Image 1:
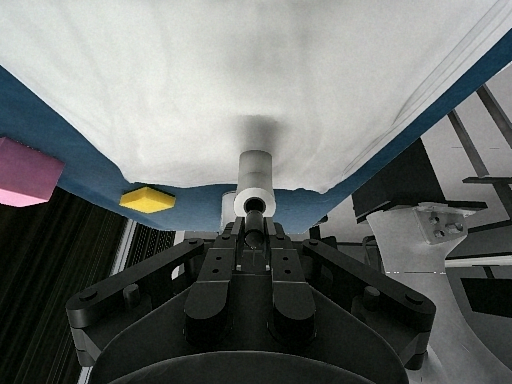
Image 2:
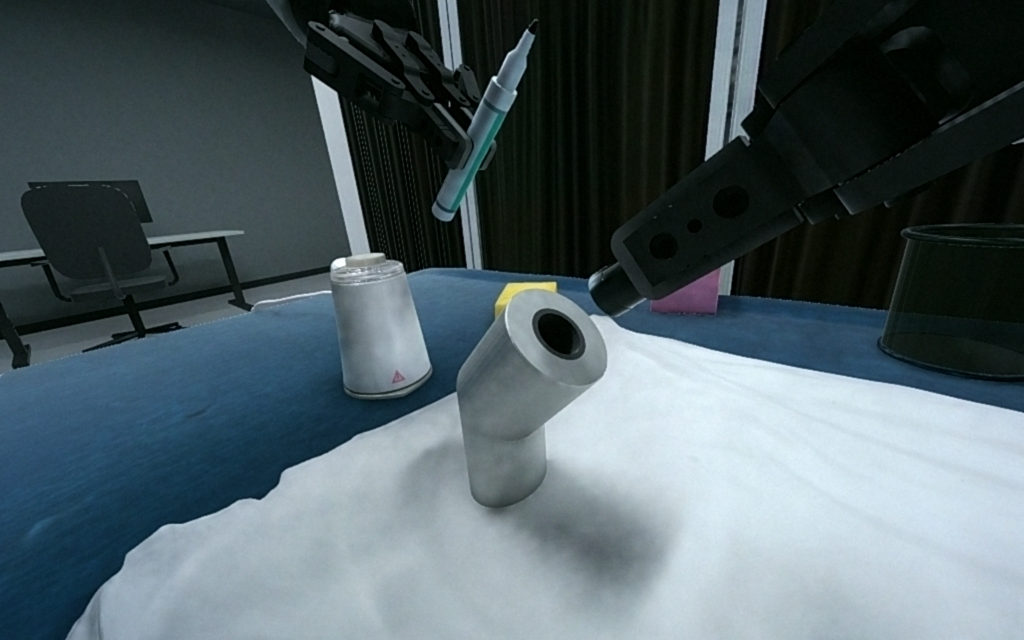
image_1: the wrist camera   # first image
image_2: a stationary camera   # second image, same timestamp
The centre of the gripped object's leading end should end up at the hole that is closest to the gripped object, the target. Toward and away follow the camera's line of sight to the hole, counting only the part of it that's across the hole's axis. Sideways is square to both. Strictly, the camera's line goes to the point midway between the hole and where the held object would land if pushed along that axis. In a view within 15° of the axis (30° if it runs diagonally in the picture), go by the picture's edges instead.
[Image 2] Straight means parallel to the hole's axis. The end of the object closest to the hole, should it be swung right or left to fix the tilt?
It should be swung right.
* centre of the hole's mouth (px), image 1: [254, 206]
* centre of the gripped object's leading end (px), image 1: [254, 217]
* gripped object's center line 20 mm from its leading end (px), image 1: [254, 226]
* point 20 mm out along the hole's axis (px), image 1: [254, 216]
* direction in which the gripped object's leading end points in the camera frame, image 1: [0.00, -0.21, 0.98]
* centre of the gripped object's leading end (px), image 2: [605, 295]
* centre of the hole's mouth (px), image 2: [559, 333]
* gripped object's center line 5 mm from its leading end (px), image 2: [616, 288]
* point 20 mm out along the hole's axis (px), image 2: [590, 300]
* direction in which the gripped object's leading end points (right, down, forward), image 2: [-0.58, 0.42, 0.70]
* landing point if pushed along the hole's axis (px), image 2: [563, 338]
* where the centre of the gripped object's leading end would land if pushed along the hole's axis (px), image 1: [254, 204]
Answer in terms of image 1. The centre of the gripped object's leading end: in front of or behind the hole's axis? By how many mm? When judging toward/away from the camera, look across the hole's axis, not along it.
2.5 mm in front
